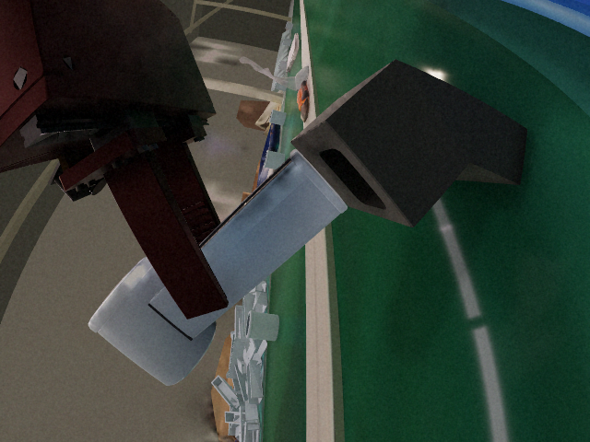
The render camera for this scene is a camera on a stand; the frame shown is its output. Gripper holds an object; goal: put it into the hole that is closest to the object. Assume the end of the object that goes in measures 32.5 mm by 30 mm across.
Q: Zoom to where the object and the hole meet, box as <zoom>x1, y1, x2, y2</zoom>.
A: <zoom>160, 60, 440, 340</zoom>
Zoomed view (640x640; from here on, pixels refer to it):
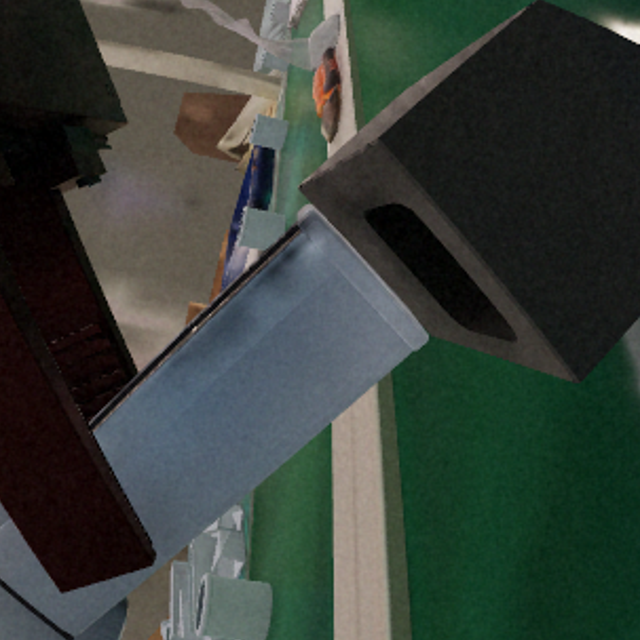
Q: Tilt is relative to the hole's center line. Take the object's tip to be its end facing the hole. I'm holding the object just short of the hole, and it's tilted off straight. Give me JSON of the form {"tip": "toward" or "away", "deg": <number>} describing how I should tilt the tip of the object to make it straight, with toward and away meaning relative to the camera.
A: {"tip": "away", "deg": 12}
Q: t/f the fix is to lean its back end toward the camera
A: true
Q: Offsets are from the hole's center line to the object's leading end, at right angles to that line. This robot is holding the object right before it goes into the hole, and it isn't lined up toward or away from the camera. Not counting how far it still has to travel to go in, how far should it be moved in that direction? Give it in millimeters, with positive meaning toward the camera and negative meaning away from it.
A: +6.7 mm
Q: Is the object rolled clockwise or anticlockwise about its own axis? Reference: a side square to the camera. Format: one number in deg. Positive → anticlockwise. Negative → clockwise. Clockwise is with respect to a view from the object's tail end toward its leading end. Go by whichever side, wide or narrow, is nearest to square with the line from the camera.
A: -11
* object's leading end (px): (367, 265)
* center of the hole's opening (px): (436, 273)
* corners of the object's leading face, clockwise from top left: (308, 199), (409, 308), (436, 345), (312, 210)
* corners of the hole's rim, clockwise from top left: (357, 212), (404, 200), (527, 346), (460, 328)
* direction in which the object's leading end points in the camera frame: [0.73, -0.66, -0.19]
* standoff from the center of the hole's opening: 7.2 mm
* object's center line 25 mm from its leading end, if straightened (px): (274, 355)
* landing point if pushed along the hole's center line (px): (393, 240)
